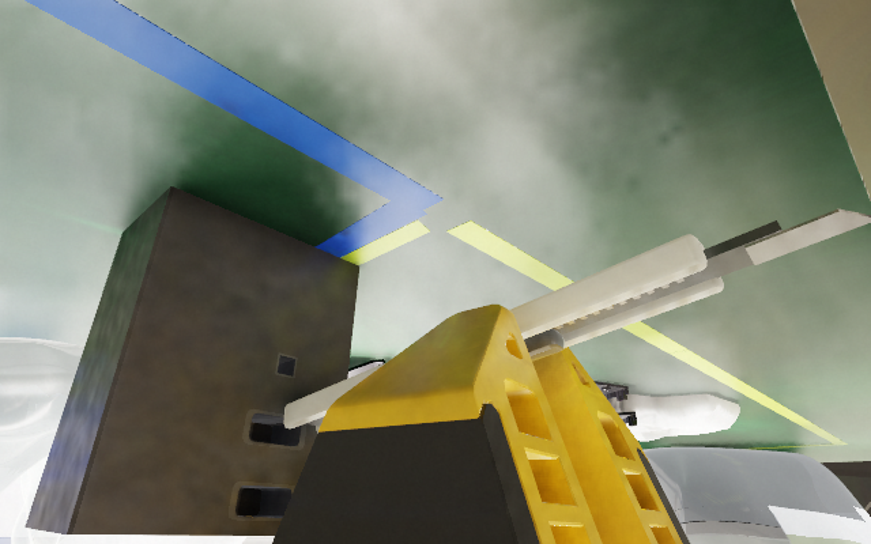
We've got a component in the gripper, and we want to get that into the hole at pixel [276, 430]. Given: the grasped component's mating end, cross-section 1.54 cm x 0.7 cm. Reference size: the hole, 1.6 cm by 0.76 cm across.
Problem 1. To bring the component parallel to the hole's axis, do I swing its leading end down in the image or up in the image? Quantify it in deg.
up, 8 deg
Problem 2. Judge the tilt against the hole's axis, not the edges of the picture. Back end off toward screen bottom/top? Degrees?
Toward screen top, 8°
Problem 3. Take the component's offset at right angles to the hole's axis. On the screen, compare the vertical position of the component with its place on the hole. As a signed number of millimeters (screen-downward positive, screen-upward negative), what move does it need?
+1.4 mm
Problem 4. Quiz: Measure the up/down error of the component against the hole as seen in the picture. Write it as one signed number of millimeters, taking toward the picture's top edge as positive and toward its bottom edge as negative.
+1.4 mm
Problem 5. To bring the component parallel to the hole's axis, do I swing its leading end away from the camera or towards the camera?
away
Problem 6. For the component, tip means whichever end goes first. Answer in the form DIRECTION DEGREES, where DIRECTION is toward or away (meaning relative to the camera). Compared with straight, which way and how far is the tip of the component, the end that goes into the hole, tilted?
toward 8
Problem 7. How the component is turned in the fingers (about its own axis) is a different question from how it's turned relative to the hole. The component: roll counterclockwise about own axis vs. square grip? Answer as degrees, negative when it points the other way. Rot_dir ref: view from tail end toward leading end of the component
0
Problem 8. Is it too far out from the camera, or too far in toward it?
Too far out from the camera, 7.8 mm.
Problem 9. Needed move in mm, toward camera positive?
7.8 mm
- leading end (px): (303, 420)
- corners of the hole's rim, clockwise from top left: (253, 412), (302, 420), (298, 447), (247, 440)
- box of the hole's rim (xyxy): [247, 412, 302, 447]
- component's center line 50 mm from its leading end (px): (434, 369)
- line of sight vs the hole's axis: 30 deg
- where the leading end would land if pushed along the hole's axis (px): (299, 421)
